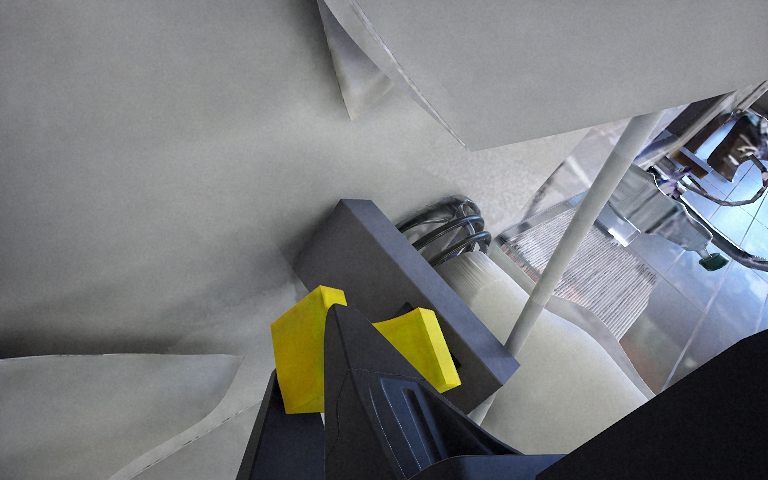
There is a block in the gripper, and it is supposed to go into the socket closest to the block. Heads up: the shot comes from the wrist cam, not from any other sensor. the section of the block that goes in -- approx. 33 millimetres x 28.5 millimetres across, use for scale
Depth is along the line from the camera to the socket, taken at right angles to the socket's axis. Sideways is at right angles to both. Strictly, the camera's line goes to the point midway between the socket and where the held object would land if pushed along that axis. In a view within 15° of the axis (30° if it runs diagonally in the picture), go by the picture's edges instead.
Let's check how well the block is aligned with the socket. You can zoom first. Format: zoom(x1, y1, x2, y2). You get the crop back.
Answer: zoom(200, 160, 520, 480)
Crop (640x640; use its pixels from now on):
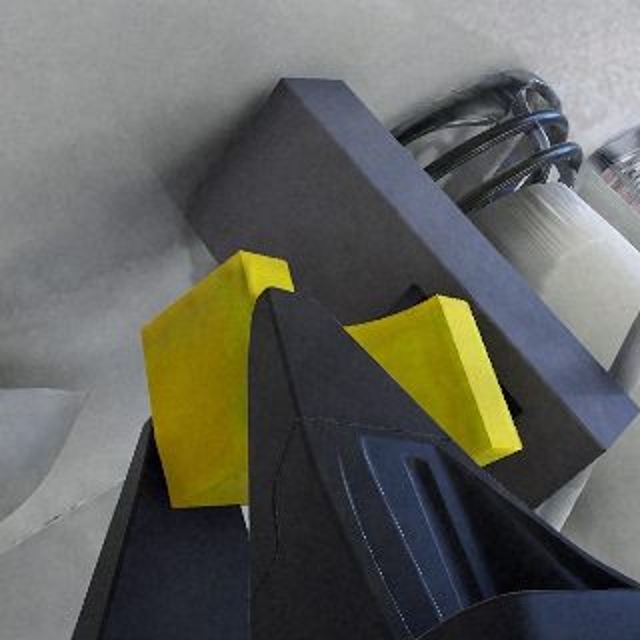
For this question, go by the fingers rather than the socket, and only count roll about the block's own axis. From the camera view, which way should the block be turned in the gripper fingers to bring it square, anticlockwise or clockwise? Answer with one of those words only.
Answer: anticlockwise
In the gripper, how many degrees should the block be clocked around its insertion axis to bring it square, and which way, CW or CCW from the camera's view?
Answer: 10° CCW
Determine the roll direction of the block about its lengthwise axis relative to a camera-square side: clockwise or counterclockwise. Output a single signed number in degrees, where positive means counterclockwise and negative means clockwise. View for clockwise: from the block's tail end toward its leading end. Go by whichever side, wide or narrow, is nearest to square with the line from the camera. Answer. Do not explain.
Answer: 28
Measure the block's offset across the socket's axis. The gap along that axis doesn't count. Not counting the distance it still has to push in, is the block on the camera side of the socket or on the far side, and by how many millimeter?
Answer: On the camera side, 12.3 mm.
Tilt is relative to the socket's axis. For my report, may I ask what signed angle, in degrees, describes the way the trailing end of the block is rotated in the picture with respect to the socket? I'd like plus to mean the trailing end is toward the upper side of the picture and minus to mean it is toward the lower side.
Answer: +21°
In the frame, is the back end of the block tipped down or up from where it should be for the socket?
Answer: up
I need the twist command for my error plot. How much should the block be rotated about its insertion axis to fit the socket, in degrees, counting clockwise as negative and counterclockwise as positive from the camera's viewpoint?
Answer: 11°
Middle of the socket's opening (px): x=422, y=386
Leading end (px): x=442, y=399
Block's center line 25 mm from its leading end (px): x=360, y=392
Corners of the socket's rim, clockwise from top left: x=412, y=279, x=523, y=409, x=430, y=493, x=333, y=366
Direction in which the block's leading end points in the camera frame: [0.68, 0.25, 0.69]
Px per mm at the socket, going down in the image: 4.5
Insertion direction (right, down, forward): [0.54, -0.06, 0.84]
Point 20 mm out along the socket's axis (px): x=376, y=413
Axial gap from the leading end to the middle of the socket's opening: 14.1 mm
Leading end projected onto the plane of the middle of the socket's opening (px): x=471, y=380
